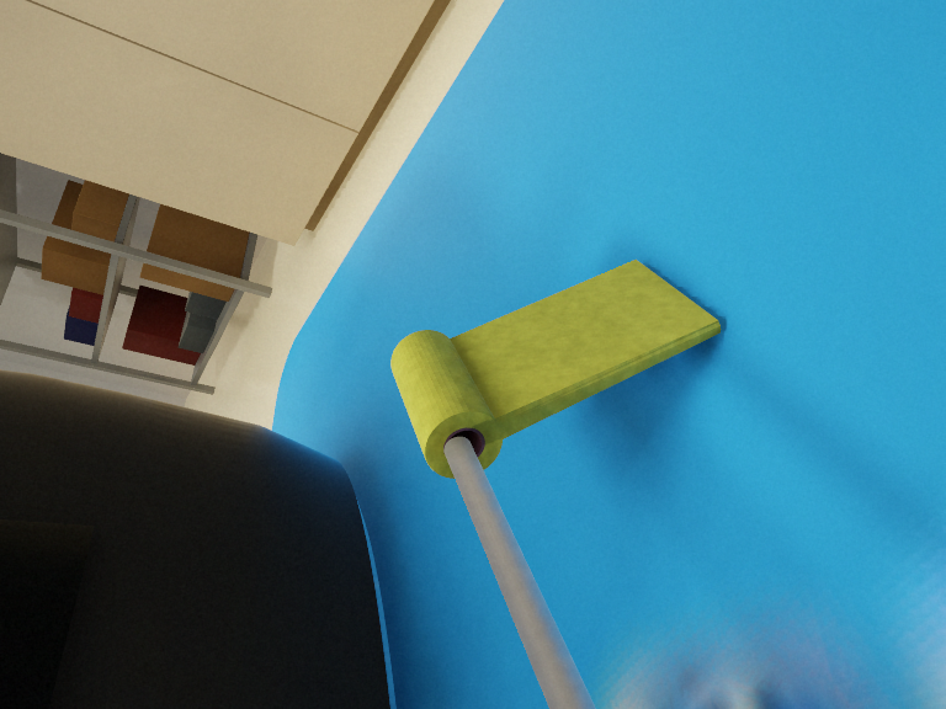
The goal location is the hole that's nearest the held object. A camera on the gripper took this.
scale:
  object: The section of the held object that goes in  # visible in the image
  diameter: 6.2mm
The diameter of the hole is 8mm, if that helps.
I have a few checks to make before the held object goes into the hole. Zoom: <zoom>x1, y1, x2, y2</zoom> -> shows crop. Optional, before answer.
<zoom>370, 410, 530, 570</zoom>
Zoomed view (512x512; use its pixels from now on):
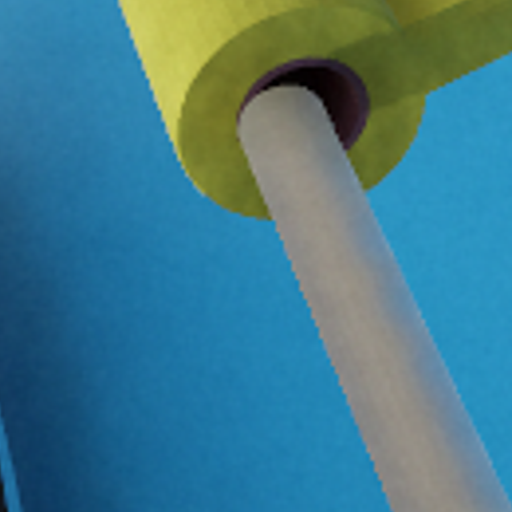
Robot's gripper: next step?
Shift the held object 2 mm right and 2 mm farther from the camera. Then push it straight in.
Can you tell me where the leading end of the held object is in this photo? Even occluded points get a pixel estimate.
(279, 119)
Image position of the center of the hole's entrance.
(303, 115)
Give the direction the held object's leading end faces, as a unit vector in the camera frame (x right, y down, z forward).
[-0.27, -0.47, 0.84]
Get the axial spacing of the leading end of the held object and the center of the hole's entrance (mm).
1 mm
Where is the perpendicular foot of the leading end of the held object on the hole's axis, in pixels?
(309, 127)
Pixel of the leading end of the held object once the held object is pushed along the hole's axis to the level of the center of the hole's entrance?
(274, 107)
